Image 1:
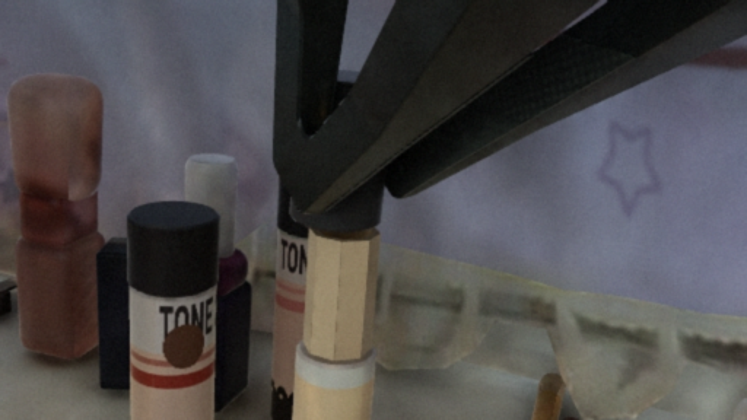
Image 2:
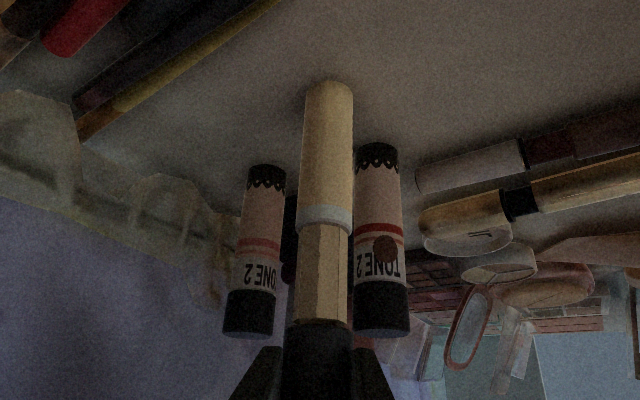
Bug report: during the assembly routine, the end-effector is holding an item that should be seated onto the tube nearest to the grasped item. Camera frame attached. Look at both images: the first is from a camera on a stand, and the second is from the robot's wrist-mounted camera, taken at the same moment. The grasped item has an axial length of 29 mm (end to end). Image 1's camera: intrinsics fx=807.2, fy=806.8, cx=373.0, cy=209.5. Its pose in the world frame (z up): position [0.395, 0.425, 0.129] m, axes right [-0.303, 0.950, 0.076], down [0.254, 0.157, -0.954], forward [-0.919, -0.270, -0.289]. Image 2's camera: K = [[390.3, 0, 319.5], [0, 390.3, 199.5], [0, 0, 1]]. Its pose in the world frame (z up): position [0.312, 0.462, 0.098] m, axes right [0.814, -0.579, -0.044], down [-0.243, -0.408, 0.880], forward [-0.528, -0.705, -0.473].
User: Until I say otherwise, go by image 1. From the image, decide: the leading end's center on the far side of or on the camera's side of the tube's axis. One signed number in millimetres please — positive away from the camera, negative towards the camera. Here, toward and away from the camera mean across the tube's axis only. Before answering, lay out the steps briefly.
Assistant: Image 1: leading end at (335, 219), tube at (344, 230)
Image 2: leading end at (319, 330), tube at (319, 323)
Let g be the gap along the axis, d the offset away from image 1's camera, and s the offset to the right in image 1
s ≈ -2.0 mm
In image 1 it looks 2.1 mm out along the axis: 0.95 g + 0.31 d = 2.1
In image 2 it looks -0.1 mm across the axis (right is positive): -0.58 d - 0.82 s = -0.1
Solving: g = 1.2 mm, d = 3.0 mm
Final answer: 3.0
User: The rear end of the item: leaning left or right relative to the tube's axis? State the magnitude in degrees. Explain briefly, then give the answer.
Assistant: Leading end at (335, 219)
20 mm back along its center line: (343, 122)
If it were straight, that would be at (341, 121)
The difference has a component of 1.8 px right
At about 5.12 px/mm, that's 1.8 / 5.12 = 0.4 mm
Its rear end leans asin(0.4 / 20) = 1° that way, so its leading end points left
Final answer: right, 1°
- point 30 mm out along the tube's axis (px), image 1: (355, 79)
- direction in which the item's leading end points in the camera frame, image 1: [-0.09, 0.95, 0.29]
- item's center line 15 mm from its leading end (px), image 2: (315, 392)
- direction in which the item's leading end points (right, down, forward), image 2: [0.06, -0.87, 0.48]
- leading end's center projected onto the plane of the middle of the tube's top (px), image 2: (319, 325)
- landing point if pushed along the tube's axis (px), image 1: (334, 224)
